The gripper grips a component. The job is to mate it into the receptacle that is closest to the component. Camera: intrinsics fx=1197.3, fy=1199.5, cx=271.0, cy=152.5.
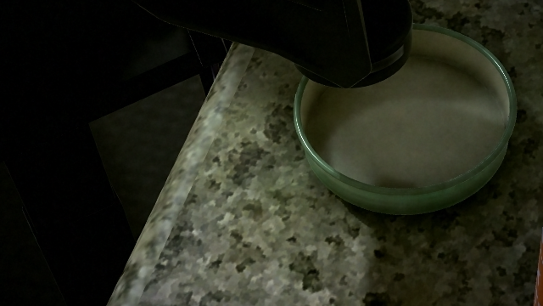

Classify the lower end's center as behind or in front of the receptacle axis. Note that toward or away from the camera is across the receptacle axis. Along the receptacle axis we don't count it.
Behind

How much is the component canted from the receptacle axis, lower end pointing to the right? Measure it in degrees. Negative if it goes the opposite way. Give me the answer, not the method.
-1

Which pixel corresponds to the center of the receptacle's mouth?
x=403, y=102

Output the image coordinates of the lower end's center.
x=350, y=45

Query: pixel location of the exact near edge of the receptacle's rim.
x=410, y=187

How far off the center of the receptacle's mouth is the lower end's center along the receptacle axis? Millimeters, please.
19.6 mm

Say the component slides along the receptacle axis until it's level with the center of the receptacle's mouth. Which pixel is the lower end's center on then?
x=353, y=84
